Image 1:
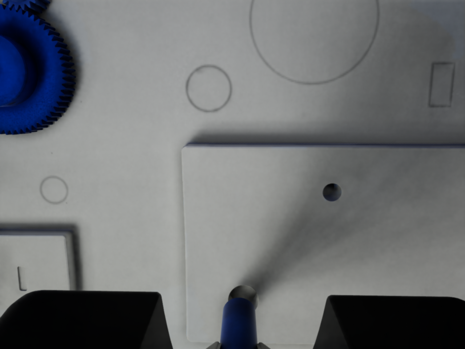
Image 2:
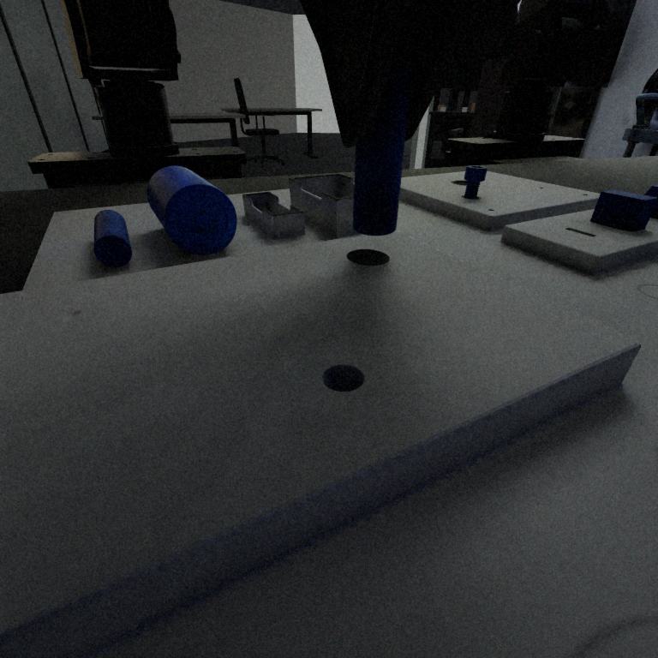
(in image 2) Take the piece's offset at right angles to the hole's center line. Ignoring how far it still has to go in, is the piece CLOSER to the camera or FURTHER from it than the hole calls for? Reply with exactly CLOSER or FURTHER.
FURTHER
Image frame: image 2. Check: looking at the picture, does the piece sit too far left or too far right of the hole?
Too far right
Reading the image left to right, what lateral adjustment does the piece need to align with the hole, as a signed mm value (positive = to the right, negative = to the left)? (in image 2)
-1.4 mm
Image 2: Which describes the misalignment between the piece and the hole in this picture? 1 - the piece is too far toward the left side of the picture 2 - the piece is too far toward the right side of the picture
2
